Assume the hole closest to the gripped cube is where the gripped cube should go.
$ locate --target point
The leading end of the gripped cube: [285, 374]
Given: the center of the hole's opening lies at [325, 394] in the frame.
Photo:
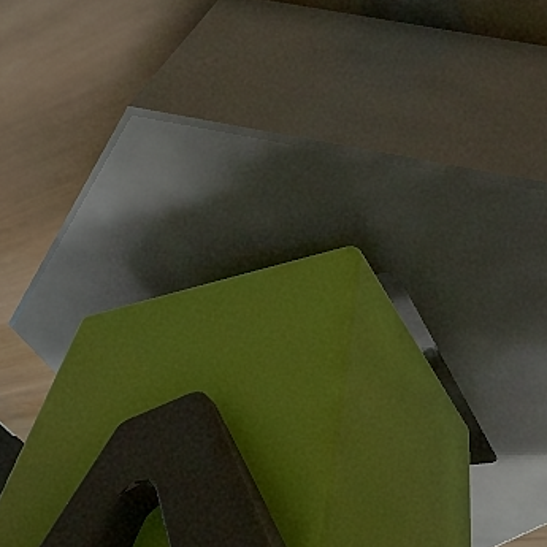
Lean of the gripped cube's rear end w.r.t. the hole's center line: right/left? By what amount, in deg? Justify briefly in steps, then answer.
Leading end at [285, 374]
20 mm back along its center line: [267, 466]
If it were straight, that would be at [255, 461]
The difference has a component of 13.7 px right
At about 5.67 px/mm, that's 13.7 / 5.67 = 2.4 mm
Its rear end leans asin(2.4 / 20) = 7° that way, so its leading end points left
Answer: 7 degrees right
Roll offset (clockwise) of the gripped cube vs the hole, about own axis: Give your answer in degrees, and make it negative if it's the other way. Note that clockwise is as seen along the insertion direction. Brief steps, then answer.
Across its leading end, its midline runs from [166, 398] to [421, 345]
Matched to the hole, that would run from [168, 400] to [419, 343]
So it's rolled about 1° clockwise
Answer: 1
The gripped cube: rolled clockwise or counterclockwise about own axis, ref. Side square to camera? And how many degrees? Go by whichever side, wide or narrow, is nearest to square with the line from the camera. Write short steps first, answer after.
Across its leading end, its midline runs from [166, 398] to [421, 345]
Square to the camera, that would run from [141, 347] to [426, 399]
So it's rolled about 35° counterclockwise
Answer: 35 degrees counterclockwise
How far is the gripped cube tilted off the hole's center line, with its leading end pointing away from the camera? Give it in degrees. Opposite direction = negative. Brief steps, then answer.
If it were straight, the gripped cube would be seen about 53° from end-on
It's seen about 55° from end-on
Its rear end leans 55 - 53 = 2° farther from the camera, so its leading end points closer to the camera
Answer: -2
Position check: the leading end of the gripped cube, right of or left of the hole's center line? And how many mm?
9.1 mm left
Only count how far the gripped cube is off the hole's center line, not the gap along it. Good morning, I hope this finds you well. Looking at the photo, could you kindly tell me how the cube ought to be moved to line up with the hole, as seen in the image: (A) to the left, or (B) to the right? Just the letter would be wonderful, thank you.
B
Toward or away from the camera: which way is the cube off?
Toward the camera
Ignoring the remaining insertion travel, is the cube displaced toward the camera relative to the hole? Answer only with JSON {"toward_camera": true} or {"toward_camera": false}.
{"toward_camera": true}
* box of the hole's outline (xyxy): [144, 270, 499, 483]
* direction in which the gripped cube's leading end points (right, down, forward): [0.09, -0.69, 0.72]
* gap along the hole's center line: 7.4 mm
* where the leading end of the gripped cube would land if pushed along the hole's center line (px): [295, 346]
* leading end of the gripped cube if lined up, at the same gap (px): [317, 422]
